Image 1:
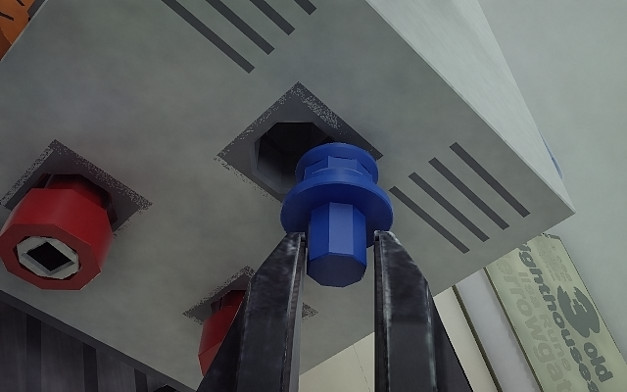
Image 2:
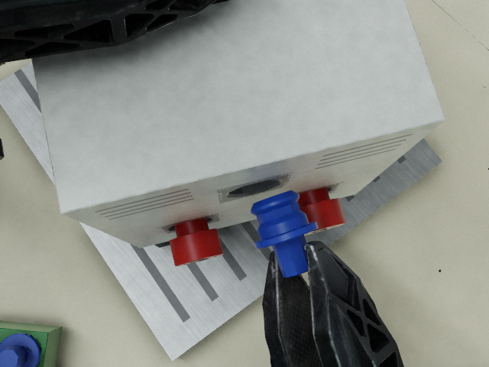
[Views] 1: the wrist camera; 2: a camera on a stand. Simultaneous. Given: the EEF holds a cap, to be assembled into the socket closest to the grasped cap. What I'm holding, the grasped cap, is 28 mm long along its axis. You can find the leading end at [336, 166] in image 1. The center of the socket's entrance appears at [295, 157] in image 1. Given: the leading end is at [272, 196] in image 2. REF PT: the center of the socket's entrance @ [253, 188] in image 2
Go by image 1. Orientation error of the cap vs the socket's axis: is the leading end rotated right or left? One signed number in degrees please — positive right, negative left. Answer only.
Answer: +1
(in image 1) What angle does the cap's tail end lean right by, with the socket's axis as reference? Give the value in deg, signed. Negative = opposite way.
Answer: -1
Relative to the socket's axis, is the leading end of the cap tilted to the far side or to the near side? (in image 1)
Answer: Near side
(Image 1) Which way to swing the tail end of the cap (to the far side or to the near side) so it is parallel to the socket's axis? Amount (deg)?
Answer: Near side, 8°
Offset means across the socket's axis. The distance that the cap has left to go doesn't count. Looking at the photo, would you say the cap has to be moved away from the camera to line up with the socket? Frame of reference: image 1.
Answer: Yes
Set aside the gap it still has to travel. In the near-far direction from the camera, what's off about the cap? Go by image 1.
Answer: It's too near the camera.
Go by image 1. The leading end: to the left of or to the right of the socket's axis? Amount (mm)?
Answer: Right, 9.4 mm
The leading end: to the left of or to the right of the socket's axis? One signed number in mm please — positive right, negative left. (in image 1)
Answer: +9.4
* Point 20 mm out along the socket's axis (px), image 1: [292, 215]
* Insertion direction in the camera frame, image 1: [0.01, -0.64, 0.77]
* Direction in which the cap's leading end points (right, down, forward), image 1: [0.03, -0.74, 0.67]
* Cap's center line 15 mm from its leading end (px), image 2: [286, 237]
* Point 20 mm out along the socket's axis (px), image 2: [267, 240]
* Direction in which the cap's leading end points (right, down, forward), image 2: [-0.33, -0.94, 0.07]
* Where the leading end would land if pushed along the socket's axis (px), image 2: [268, 180]
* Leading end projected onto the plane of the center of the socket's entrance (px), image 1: [336, 150]
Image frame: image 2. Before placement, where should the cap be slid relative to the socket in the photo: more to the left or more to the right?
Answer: It should be slid more to the left.
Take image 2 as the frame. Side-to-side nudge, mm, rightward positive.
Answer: -5.9 mm
